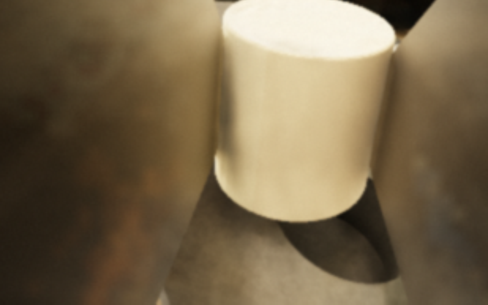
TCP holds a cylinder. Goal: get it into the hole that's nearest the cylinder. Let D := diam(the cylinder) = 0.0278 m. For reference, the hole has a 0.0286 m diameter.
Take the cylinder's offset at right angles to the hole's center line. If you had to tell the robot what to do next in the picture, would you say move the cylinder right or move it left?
I'd say move it right.
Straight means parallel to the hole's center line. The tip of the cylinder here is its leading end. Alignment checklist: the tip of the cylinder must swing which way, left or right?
left
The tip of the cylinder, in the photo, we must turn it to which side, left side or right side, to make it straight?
left
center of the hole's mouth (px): [346, 216]
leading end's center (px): [291, 169]
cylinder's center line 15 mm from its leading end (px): [300, 98]
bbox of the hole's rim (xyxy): [273, 163, 416, 283]
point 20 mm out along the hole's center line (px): [388, 134]
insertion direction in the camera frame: [-0.33, 0.84, 0.43]
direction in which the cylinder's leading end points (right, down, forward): [-0.12, 0.91, 0.40]
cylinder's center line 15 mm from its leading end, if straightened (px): [318, 105]
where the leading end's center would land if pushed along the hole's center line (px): [282, 189]
